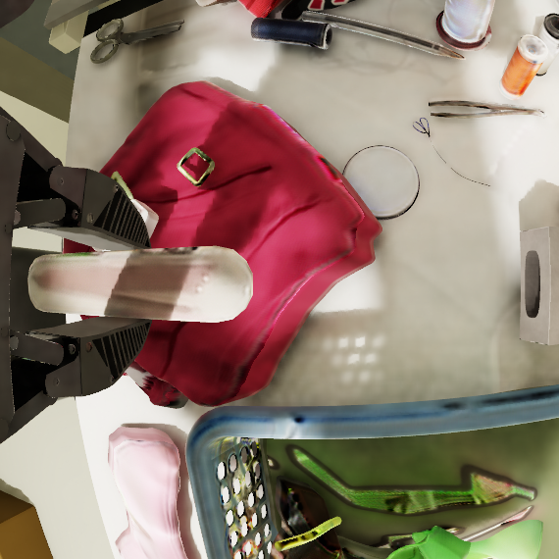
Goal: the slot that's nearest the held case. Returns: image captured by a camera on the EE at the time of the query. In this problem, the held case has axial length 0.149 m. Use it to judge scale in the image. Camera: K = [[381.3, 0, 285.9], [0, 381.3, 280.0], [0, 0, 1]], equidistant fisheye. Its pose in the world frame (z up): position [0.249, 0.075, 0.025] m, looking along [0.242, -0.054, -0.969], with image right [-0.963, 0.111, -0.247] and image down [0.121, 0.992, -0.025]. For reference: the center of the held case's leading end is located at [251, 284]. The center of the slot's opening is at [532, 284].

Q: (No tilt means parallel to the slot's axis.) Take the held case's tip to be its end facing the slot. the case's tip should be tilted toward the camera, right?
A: no
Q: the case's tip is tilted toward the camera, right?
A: yes
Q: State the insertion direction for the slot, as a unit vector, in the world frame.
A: [-0.94, 0.10, -0.34]
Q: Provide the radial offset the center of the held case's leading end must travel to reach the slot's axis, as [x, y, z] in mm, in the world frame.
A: [0.8, 0.4, -2.1]
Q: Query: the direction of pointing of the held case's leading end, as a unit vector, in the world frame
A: [-0.99, 0.12, 0.00]
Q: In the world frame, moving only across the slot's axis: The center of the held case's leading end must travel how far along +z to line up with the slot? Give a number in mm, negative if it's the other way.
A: -2.1
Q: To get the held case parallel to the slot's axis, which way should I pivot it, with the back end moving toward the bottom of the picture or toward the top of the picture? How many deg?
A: 0°
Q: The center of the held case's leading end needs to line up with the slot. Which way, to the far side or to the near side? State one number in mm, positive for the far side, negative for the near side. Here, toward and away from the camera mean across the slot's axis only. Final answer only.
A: 2.2
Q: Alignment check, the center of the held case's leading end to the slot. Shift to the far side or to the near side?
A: far side
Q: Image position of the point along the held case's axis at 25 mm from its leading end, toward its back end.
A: [199, 284]
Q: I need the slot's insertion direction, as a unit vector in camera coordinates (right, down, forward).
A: [1.00, 0.00, 0.09]
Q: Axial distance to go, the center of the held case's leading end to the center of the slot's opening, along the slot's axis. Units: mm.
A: 150.1 mm
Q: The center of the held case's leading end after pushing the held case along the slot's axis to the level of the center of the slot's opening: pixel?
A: [535, 283]
